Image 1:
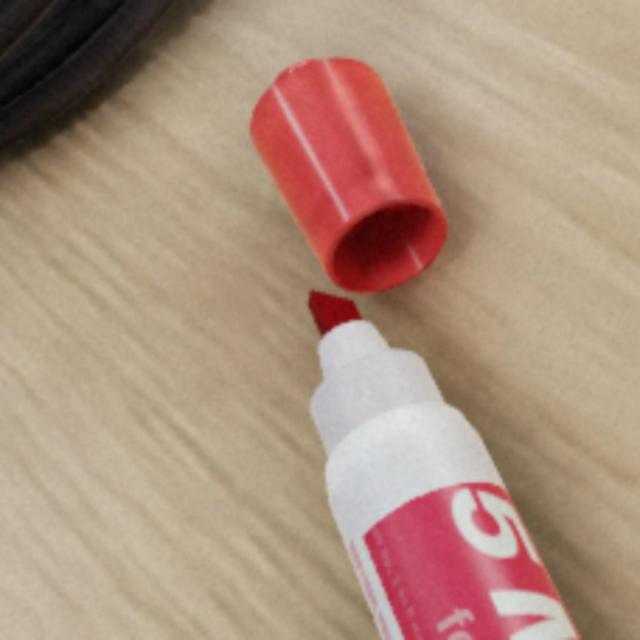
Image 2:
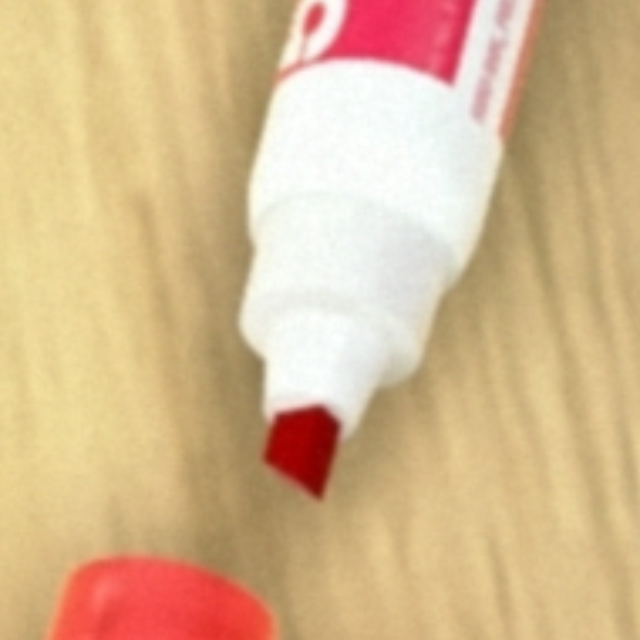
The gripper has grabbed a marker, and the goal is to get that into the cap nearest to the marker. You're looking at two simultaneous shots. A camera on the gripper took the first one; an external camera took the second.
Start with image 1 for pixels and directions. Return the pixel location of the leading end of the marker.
(319, 295)
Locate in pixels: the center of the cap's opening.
(387, 248)
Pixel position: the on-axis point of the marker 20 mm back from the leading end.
(385, 445)
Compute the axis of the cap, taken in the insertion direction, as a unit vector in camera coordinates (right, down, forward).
[-0.38, -0.66, 0.65]
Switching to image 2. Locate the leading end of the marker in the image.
(297, 495)
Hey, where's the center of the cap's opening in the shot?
(171, 607)
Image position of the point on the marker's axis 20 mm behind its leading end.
(361, 253)
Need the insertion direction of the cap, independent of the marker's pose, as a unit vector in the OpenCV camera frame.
[-0.23, 0.88, -0.42]
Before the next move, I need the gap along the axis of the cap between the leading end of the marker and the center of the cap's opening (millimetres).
6
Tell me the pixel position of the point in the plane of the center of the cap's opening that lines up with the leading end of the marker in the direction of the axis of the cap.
(278, 579)
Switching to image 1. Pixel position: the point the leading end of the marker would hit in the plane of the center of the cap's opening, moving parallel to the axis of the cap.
(300, 253)
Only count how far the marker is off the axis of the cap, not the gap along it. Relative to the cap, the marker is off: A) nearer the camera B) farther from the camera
A
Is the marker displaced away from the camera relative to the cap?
No
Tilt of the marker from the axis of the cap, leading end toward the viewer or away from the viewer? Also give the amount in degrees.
4.2° toward
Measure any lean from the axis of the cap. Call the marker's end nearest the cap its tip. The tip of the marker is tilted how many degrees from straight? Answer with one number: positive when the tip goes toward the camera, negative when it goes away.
+4.2°
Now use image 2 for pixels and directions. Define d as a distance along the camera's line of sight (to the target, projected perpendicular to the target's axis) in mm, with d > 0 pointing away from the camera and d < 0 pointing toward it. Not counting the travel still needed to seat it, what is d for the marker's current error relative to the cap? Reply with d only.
-8
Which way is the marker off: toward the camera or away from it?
Toward the camera, 8 mm.
